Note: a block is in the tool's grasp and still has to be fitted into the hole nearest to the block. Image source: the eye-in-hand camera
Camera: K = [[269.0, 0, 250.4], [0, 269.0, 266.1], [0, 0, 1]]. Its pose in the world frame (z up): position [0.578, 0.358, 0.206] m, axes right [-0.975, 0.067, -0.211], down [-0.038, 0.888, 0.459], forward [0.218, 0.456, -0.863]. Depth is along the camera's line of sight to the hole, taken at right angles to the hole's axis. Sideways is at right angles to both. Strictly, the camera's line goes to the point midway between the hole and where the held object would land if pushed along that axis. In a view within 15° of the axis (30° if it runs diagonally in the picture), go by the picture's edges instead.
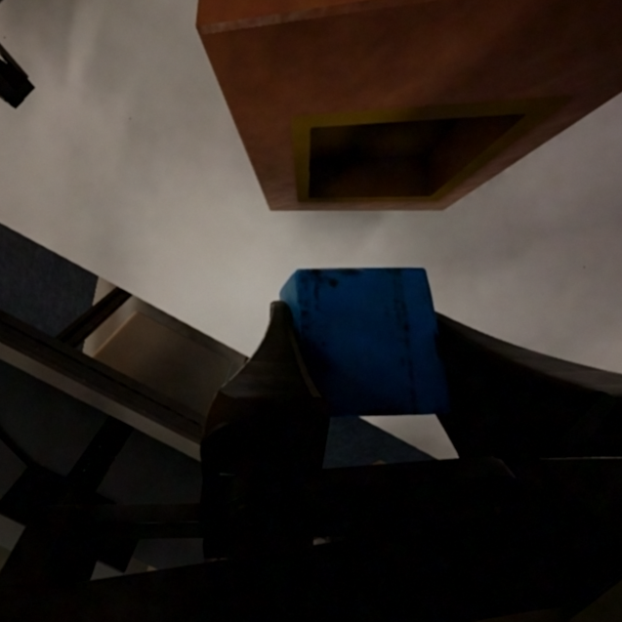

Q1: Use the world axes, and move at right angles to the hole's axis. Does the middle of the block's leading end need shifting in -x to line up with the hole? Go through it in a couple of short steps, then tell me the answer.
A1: Move right ≈ 15.9 mm, along [-0.99, -0.09, 0.13]
Move away from the camera ≈ -25.9 mm, along [-0.16, 0.56, -0.81]
x: 15.9 × -0.99 + -25.9 × -0.16 = -11.6 mm
Answer: Yes
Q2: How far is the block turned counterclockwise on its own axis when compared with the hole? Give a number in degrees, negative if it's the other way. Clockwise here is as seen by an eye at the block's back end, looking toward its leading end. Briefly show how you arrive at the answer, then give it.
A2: Across its leading end, its midline runs from (285, 281) to (391, 279)
Matched to the hole, that would run from (285, 283) to (396, 277)
So it's rolled about 12° clockwise
Answer: -12
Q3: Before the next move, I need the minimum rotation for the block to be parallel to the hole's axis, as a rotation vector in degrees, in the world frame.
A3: [-7, 4, -5]
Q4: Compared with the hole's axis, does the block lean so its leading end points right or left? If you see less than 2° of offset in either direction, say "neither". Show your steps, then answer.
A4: Leading end at (338, 280)
30 mm back along its center line: (345, 348)
If it were straight, that would be at (337, 347)
The difference has a component of 9.3 px right
At about 2.42 px/mm, that's 9.3 / 2.42 = 3.8 mm
Its back end leans asin(3.8 / 30) = 7° that way, so its leading end points left
Answer: Left
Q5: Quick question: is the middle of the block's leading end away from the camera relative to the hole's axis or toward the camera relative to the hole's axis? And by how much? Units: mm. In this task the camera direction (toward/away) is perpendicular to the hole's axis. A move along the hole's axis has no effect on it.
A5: Away, 25.9 mm
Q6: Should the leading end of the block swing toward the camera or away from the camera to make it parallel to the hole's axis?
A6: Toward
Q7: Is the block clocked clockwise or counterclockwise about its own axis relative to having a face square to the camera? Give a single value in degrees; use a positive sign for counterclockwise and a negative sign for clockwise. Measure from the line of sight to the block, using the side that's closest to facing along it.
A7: -20
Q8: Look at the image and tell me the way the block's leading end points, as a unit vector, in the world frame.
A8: [0.11, -0.75, -0.66]
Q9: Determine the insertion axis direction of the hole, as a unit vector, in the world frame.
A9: [0.00, -0.82, -0.57]
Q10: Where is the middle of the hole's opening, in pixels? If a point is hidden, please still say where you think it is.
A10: (382, 169)
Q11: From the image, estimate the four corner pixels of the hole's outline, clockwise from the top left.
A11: (310, 127), (528, 113), (430, 196), (308, 198)
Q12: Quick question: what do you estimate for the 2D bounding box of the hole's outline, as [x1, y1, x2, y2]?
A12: [308, 113, 528, 198]
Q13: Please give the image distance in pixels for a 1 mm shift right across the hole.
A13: 3.1
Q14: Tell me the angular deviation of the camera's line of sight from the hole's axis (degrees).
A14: 64°
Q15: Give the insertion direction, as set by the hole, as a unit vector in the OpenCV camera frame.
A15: [0.06, -0.99, 0.12]
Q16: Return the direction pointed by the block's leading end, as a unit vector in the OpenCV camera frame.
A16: [-0.02, -0.97, 0.25]
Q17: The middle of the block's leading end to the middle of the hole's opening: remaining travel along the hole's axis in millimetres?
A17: 39.2 mm
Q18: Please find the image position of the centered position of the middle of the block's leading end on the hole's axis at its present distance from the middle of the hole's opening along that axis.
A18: (382, 276)
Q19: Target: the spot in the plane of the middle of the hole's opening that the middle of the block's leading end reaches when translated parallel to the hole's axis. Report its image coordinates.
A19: (341, 198)
